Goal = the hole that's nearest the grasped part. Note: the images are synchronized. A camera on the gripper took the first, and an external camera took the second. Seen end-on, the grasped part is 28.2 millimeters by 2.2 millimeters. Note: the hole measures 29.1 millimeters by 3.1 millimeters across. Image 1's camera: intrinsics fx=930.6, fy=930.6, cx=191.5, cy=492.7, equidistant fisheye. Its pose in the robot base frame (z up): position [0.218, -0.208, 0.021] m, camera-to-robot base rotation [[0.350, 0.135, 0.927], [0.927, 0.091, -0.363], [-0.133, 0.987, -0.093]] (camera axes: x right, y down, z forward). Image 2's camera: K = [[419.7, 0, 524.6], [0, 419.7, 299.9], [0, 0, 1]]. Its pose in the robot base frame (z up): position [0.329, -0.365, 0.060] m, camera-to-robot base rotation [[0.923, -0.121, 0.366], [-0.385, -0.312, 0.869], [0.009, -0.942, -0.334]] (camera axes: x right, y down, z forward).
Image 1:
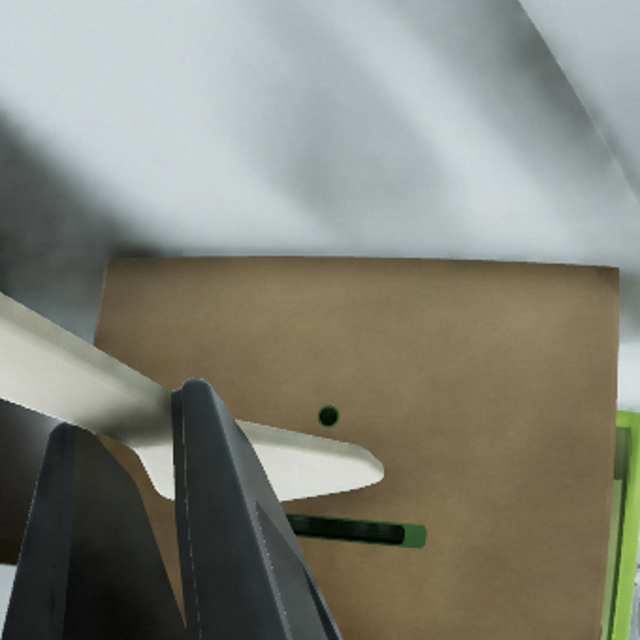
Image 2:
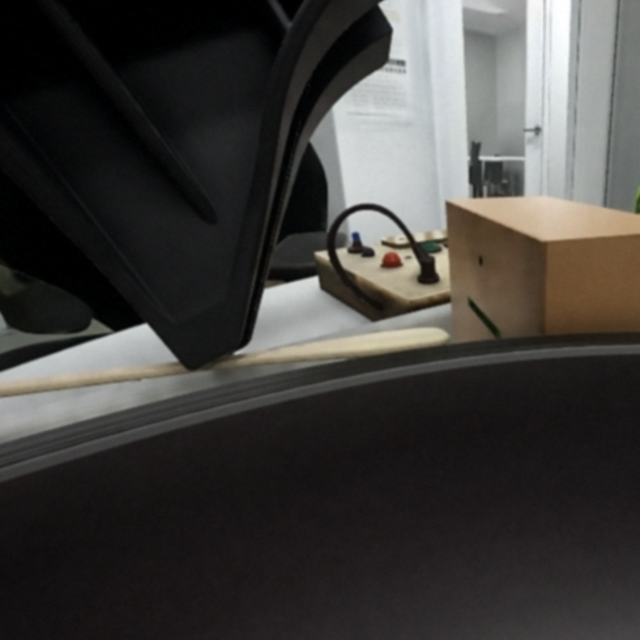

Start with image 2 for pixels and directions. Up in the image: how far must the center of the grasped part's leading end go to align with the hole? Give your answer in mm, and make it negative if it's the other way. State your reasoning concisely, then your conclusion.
Leading end at (446, 334), hole at (482, 316)
Gap along the axis ≈ 12.1 mm
Pushed straight in, it lands at (482, 329)
Its miss has a component of 12.3 px down in the image
Scale that way ≈ 3.08 px/mm
Offset = 12.3 / 3.08 = 4.0 mm
=> 4.0
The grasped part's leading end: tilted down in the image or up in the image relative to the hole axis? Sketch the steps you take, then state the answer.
Leading end at (446, 334)
50 mm back along its center line: (263, 357)
If it were straight, that would be at (264, 362)
The difference has a component of 5.2 px up in the image
At about 3.67 px/mm, that's 5.2 / 3.67 = 1.4 mm
Its tail end leans asin(1.4 / 50) = 2° that way, so its leading end points down in the image
=> down
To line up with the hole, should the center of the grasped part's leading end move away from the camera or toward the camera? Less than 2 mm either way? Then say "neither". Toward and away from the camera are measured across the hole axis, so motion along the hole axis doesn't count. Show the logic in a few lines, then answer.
Image 2: leading end at (446, 334), hole at (482, 316)
Image 1: leading end at (300, 491), hole at (316, 527)
Let g be the gap along the axis, d the offset away from image 2's camera, and s the offset downward in image 2
s ≈ 4.0 mm
In image 2 it looks 12.1 mm out along the axis: 0.96 g + 0.27 d = 12.1
In image 1 it looks 4.4 mm out along the axis: 0.24 g - 0.73 d + 0.64 s = 4.4
Solving: g = 12.2 mm, d = 1.5 mm
=> neither
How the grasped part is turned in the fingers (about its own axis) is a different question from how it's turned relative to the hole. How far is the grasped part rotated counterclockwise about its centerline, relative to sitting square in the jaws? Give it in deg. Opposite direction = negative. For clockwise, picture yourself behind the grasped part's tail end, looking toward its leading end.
-7
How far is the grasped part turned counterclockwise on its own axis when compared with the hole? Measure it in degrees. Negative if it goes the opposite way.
13
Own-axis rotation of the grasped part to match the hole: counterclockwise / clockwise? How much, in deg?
clockwise, 13 degrees
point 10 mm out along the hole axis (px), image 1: (302, 520)
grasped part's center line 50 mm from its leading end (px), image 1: (184, 436)
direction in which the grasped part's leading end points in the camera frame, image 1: [0.34, 0.11, 0.93]
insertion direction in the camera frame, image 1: [0.35, 0.13, 0.93]
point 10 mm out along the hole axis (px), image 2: (451, 321)
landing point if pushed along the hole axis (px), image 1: (318, 501)
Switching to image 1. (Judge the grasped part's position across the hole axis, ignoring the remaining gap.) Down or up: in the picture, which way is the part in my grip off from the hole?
up
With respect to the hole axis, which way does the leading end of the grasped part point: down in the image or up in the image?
up
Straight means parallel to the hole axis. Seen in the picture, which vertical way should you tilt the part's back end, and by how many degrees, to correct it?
Up, 2°
